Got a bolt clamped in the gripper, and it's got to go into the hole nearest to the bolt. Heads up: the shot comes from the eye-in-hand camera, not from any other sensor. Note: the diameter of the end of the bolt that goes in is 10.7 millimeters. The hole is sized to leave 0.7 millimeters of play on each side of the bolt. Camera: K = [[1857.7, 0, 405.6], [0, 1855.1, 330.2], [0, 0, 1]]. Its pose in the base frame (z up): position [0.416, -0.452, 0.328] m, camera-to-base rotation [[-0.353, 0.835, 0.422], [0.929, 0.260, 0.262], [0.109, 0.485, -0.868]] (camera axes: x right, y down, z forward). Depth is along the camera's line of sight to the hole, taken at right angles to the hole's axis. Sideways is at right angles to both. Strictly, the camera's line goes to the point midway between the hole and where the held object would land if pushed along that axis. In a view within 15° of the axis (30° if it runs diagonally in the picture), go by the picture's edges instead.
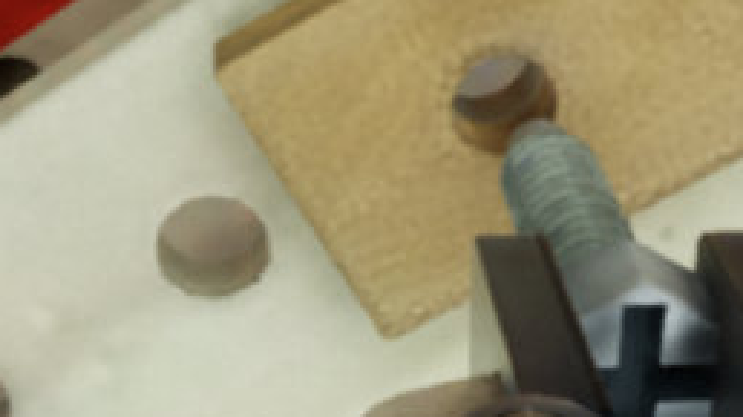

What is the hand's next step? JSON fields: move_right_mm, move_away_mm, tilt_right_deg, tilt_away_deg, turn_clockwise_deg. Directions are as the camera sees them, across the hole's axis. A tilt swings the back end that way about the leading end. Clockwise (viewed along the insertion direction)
{"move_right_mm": -1.6, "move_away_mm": -2.6, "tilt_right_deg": 0, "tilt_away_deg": -1, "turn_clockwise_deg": 0}

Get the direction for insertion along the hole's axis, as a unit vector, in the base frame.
[0.00, 0.00, -1.00]

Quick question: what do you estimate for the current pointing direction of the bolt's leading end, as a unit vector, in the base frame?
[-0.01, -0.01, -1.00]

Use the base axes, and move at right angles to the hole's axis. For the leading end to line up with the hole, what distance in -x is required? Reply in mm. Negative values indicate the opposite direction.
0.8

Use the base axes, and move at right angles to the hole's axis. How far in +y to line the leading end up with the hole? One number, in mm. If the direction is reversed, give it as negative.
-3.0
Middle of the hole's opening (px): (505, 106)
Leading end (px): (537, 146)
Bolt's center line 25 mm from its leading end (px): (580, 249)
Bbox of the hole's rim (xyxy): [453, 56, 557, 154]
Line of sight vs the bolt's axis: 27 deg
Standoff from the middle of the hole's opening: 7.8 mm
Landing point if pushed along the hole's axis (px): (526, 119)
